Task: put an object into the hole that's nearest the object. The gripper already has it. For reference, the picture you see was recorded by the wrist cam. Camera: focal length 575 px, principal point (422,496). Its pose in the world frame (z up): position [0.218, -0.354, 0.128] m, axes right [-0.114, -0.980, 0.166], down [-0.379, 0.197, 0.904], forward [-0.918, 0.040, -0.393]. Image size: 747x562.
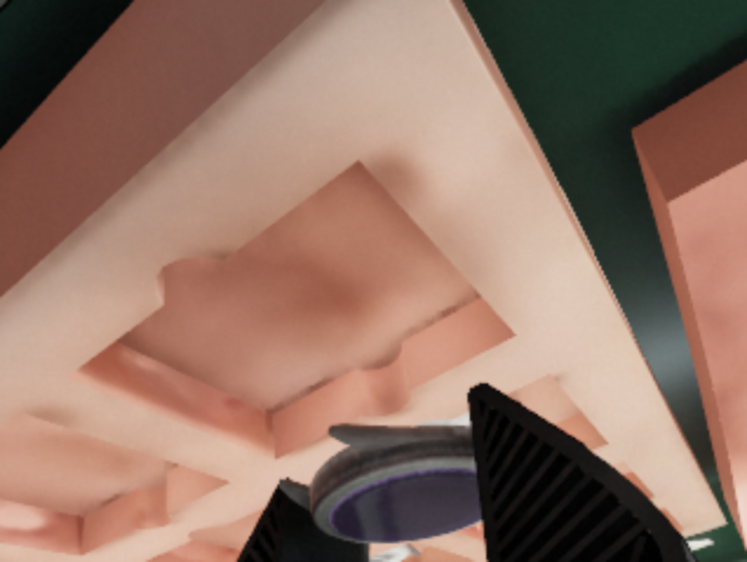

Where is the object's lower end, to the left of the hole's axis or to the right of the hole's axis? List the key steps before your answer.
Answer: Leading end at (411,465), hole at (303,355)
Gap along the axis ≈ 32.7 mm
Pushed straight in, it lands at (388,338)
Its miss has a component of 86.6 px right
Scale that way ≈ 4.42 px/mm
Offset = 86.6 / 4.42 = 19.6 mm
=> right
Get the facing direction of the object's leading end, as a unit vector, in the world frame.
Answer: [0.01, 0.00, -1.00]
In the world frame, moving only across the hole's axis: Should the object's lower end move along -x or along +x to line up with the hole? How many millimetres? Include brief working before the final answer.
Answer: Move right ≈ -19.6 mm, along [-0.15, -0.99, 0.00]
Move to the far side ≈ 2.7 mm, along [-0.99, 0.15, 0.00]
x: -19.6 × -0.15 + 2.7 × -0.99 = 0.3 mm
=> 0.3 mm +x
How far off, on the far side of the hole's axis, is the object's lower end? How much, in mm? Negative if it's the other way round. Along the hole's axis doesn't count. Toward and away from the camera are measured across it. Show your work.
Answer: Leading end at (411,465), hole at (303,355)
Gap along the axis ≈ 32.7 mm
Pushed straight in, it lands at (388,338)
Its miss has a component of 7.8 px to the near side
Scale that way ≈ 2.85 px/mm
Offset = 7.8 / 2.85 = 2.7 mm
=> -2.7
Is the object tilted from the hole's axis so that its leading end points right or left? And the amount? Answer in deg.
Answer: 0°
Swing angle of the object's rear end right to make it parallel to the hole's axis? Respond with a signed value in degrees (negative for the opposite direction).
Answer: 0
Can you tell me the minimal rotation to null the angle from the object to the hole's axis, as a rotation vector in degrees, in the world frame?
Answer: [0, 0, 0]
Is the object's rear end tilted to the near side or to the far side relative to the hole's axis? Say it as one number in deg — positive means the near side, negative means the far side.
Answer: 0
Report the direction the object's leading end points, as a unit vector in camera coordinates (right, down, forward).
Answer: [-0.17, -0.91, 0.39]
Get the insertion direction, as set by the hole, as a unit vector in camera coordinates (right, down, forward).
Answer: [-0.17, -0.90, 0.39]
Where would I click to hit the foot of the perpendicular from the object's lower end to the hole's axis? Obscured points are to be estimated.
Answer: (316,484)
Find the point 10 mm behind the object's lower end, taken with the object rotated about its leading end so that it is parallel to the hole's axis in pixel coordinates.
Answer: (419,510)
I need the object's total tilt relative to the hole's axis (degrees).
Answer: 0
